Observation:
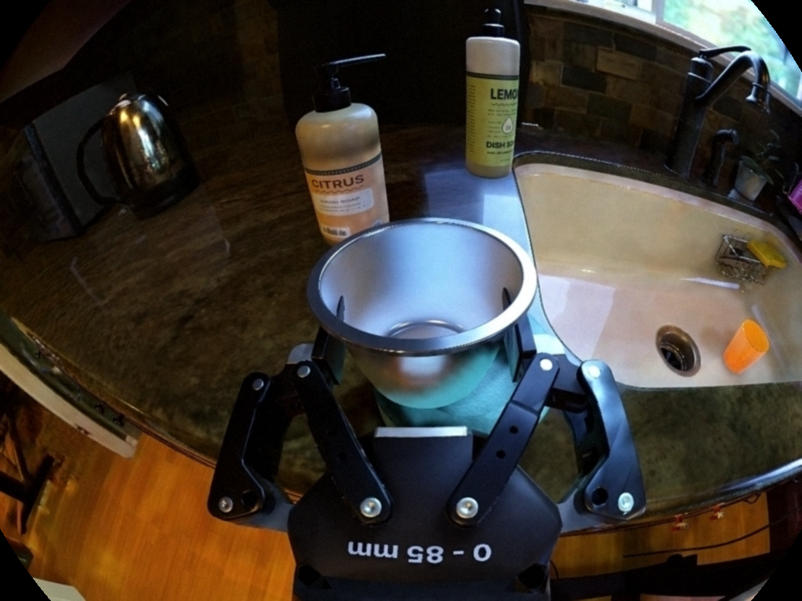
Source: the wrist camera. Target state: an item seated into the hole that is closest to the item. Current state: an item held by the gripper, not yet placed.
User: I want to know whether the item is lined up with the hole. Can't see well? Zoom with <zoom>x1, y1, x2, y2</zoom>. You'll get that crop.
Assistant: <zoom>250, 150, 610, 510</zoom>
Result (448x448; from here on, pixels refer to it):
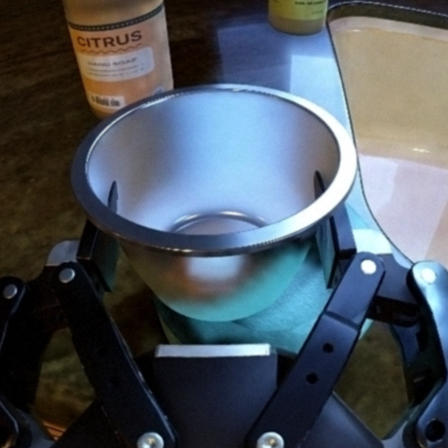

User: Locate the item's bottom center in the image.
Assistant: (219, 262)

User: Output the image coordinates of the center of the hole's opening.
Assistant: (268, 258)

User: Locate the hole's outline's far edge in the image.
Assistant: (269, 199)

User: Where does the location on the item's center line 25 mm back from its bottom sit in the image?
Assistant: (217, 218)

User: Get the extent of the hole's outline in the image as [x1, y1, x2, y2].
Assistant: [190, 199, 343, 330]

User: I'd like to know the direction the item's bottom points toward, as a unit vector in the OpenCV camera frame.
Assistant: [0.10, 0.78, 0.62]

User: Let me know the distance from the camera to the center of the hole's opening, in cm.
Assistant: 17.3 cm

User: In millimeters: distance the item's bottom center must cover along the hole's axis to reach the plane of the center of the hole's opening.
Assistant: 6.6 mm

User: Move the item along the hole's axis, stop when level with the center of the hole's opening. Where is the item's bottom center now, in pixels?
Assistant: (220, 270)

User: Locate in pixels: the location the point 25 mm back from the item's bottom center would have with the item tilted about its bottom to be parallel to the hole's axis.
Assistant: (218, 226)

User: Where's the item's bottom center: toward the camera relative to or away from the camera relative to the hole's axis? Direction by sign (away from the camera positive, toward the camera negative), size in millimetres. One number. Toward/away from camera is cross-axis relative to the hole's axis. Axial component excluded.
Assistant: -7.7

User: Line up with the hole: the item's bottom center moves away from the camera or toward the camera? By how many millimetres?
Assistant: 7.7 mm away

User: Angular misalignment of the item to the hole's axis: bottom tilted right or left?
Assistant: right

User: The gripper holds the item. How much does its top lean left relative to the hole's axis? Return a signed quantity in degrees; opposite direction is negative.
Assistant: 2

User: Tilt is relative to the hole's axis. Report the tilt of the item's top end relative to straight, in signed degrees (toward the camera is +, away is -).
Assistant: -8°

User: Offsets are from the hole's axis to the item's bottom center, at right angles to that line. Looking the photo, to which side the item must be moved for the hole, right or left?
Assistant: Right

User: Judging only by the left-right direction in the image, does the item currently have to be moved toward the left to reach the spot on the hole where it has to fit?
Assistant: No
